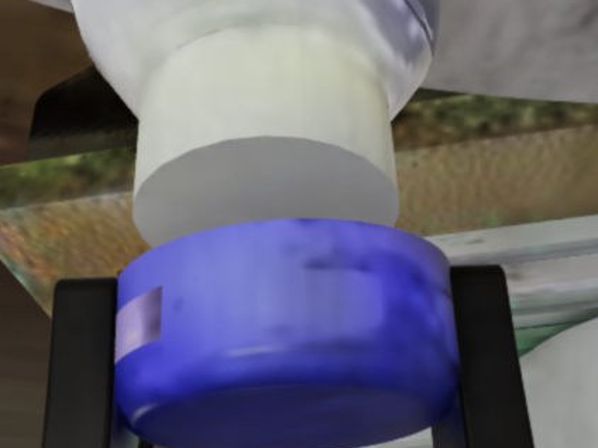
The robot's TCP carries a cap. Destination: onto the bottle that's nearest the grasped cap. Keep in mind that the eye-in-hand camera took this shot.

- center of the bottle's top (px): (266, 216)
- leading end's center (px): (283, 282)
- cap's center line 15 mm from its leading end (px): (289, 405)
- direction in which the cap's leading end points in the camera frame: [-0.05, -0.89, 0.45]
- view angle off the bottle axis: 57 degrees
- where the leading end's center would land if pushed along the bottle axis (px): (279, 180)

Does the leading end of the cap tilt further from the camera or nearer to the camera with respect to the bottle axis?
nearer

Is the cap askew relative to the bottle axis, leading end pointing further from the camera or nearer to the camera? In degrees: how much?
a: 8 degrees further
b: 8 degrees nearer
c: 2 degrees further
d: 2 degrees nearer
b

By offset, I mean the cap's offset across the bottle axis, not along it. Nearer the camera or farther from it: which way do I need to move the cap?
Farther from it.

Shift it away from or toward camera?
Away
